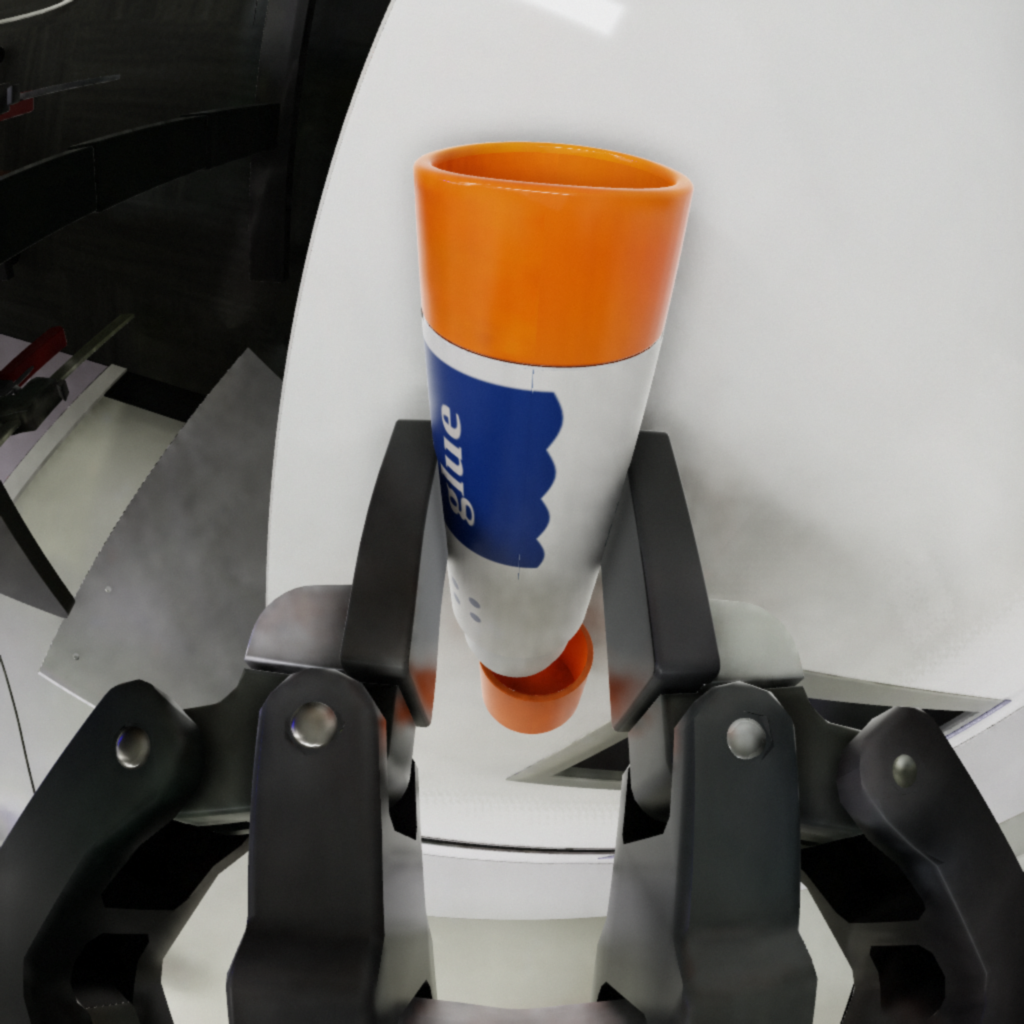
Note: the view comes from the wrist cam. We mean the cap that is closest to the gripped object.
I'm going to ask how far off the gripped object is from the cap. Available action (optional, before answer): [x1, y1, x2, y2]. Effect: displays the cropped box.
[230, 380, 750, 900]
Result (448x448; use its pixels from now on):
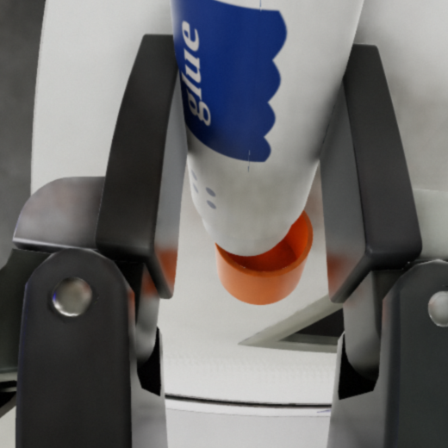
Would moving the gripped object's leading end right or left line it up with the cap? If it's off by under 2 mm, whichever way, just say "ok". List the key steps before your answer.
Leading end at [246, 219], cap at [263, 231]
Gap along the axis ≈ 4.6 mm
Pushed straight in, it lands at [246, 227]
Its miss has a component of 17.8 px left
Scale that way ≈ 3.66 px/mm
Offset = 17.8 / 3.66 = 4.9 mm
=> Right
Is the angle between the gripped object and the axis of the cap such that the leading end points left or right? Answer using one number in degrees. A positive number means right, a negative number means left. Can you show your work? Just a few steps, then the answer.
Leading end at [246, 219]
50 mm back along its center line: [258, 88]
If it were straight, that would be at [253, 74]
The difference has a component of 6.0 px right
At about 5.71 px/mm, that's 6.0 / 5.71 = 1.1 mm
Its back end leans asin(1.1 / 50) = 1° that way, so its leading end points left
=> -1
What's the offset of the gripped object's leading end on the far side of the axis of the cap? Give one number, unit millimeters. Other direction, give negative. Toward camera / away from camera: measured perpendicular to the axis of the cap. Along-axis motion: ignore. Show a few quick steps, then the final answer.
Leading end at [246, 219], cap at [263, 231]
Gap along the axis ≈ 4.6 mm
Pushed straight in, it lands at [246, 227]
Its miss has a component of 1.9 px to the far side
Scale that way ≈ 3.16 px/mm
Offset = 1.9 / 3.16 = 0.6 mm
=> 0.6
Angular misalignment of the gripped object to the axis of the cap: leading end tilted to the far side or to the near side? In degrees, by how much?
Far side, 4°
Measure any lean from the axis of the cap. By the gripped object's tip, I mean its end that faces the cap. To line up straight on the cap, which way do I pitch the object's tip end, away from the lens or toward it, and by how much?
Toward the lens, 4°
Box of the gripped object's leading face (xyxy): [207, 185, 286, 255]
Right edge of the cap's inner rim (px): [308, 234]
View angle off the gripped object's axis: 26°
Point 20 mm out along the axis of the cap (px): [268, 190]
